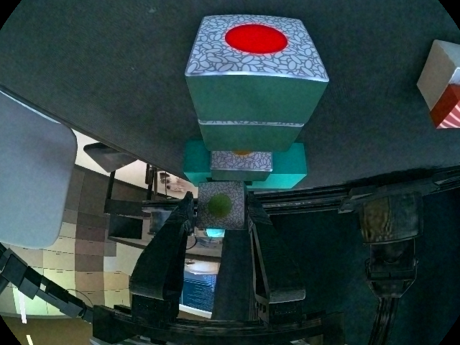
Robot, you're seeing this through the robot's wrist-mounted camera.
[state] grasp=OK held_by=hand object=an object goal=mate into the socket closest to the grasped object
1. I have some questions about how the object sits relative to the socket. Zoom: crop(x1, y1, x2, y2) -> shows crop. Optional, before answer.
crop(160, 140, 270, 250)
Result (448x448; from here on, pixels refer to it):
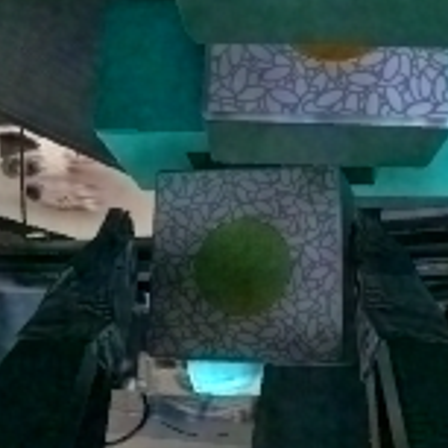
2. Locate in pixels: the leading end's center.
(258, 179)
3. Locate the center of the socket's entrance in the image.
(285, 169)
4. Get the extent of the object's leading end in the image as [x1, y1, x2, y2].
[155, 162, 354, 194]
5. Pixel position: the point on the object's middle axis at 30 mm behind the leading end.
(254, 328)
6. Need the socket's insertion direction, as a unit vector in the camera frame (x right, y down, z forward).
[0.03, -0.95, 0.32]
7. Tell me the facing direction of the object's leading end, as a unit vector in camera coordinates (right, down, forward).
[0.02, -0.95, 0.31]
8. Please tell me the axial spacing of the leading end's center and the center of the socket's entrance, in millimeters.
3.6 mm
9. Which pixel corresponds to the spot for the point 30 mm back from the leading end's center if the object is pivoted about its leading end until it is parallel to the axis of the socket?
(252, 328)
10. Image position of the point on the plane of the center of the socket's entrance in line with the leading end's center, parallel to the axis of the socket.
(258, 163)
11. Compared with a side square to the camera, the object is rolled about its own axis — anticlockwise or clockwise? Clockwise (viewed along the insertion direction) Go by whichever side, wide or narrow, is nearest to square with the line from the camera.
anticlockwise
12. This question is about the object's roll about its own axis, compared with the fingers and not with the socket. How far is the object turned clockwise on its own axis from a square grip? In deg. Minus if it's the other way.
-13
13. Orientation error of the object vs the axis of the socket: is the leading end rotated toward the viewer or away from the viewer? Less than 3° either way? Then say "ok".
ok
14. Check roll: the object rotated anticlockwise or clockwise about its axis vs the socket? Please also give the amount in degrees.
anticlockwise, 11°
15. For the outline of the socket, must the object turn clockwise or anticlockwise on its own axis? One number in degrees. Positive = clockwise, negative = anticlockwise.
11
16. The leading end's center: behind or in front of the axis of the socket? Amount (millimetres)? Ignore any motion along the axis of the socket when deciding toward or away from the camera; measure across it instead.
Can't tell exactly from this view: probably between 11.0 mm in front and 1.0 mm in front. A closer look or another angle would help.
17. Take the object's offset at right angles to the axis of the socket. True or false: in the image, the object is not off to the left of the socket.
False
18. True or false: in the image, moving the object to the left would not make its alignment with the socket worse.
False
